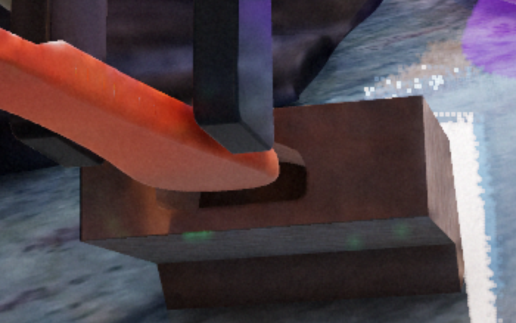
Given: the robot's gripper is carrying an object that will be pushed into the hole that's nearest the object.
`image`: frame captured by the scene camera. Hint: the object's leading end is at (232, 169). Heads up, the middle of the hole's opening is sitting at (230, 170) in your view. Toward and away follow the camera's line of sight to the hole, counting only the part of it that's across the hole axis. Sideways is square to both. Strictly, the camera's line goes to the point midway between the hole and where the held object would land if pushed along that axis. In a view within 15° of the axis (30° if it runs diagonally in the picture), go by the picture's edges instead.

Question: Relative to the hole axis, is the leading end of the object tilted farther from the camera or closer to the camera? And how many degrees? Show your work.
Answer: If it were straight, the object would be seen about 21° from end-on
It's seen about 19° from end-on
Its back end leans 21 - 19 = 2° closer to the camera, so its leading end points farther from the camera
=> Farther, 2°

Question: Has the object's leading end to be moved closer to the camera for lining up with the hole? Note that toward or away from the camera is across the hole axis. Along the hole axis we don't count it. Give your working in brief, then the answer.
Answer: Leading end at (232, 169), hole at (230, 170)
Gap along the axis ≈ 1.0 mm
Pushed straight in, it lands at (234, 170)
Its miss has a component of 3.4 px closer to the camera
Scale that way ≈ 4.95 px/mm
Offset = 3.4 / 4.95 = 0.7 mm
=> No

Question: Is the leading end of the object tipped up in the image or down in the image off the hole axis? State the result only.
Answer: Up
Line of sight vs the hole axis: 21°
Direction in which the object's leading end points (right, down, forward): [0.18, 0.11, 0.98]
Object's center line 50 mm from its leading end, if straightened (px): (128, 106)
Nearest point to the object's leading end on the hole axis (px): (228, 169)
